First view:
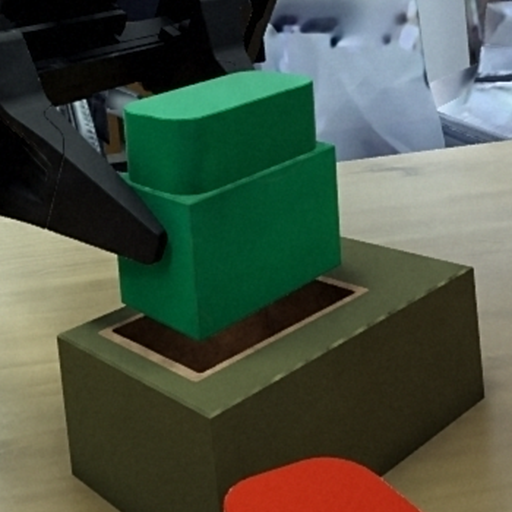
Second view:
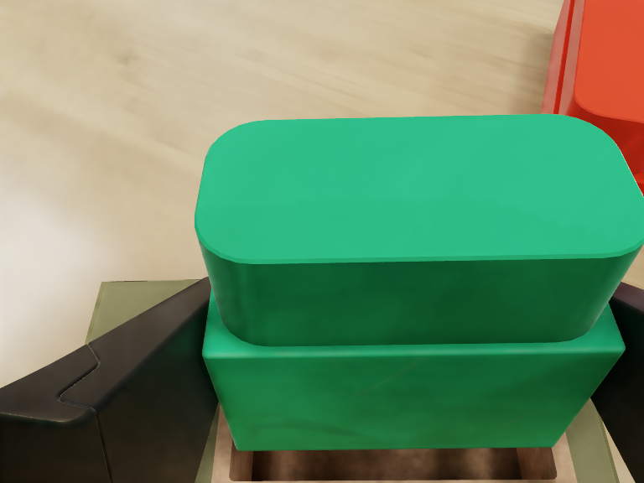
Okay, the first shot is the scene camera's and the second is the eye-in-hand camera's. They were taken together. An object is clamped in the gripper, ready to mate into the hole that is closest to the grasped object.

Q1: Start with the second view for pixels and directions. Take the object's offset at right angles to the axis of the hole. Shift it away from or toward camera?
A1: Toward
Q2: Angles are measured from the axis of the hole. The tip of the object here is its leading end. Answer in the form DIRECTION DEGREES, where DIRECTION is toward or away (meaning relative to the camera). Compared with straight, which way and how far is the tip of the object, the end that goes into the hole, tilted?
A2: toward 4
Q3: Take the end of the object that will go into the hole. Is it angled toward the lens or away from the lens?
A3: Toward the lens
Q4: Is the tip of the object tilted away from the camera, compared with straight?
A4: No
